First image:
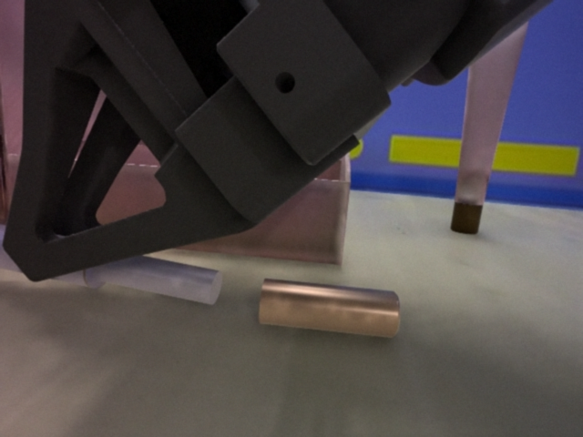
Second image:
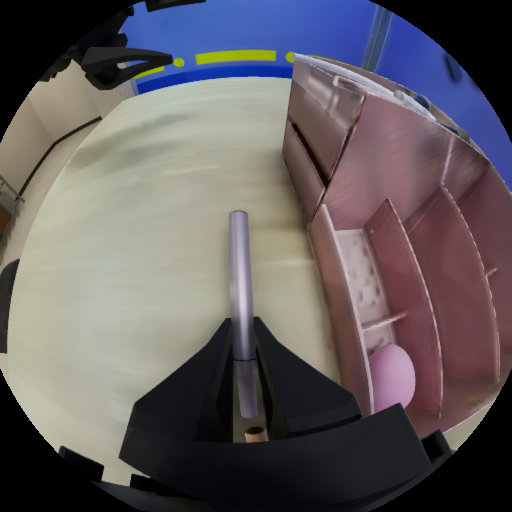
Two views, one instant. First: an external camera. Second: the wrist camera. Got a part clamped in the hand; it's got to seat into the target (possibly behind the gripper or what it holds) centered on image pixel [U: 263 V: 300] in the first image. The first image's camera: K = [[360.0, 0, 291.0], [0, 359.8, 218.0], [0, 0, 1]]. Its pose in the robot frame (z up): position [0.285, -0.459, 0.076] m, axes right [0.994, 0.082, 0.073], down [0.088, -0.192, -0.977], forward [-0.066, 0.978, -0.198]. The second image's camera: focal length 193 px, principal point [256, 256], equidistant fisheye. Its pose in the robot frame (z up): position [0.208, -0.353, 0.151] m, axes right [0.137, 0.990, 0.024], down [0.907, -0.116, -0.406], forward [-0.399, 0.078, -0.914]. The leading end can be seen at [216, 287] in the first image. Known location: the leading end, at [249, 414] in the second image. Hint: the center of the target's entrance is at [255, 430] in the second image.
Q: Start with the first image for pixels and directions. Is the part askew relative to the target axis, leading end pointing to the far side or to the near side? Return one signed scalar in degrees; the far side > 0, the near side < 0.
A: -2.1
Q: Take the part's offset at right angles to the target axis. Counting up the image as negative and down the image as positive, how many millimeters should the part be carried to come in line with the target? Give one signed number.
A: +2 mm
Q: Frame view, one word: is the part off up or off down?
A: up
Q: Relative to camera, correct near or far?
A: Far
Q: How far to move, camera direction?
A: 3 mm away from the camera.
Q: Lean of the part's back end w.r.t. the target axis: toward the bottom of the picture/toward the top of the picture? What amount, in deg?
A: 5.2° up
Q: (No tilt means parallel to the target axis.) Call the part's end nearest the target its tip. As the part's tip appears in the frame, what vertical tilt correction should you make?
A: Tip tilted up
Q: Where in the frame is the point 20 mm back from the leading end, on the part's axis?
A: [153, 275]
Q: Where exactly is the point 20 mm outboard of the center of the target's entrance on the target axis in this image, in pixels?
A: [197, 293]
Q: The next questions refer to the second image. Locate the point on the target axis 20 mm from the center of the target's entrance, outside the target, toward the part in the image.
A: [250, 403]
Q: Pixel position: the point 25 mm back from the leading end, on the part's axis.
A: [246, 378]
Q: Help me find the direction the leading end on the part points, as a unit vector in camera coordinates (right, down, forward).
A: [0.07, 0.94, -0.34]
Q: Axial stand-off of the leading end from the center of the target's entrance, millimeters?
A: 14 mm
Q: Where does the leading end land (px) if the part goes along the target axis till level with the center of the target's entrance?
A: [252, 432]
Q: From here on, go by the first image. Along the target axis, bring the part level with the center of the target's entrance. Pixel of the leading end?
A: [262, 292]
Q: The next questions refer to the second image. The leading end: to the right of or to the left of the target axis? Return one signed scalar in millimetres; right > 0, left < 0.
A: -2
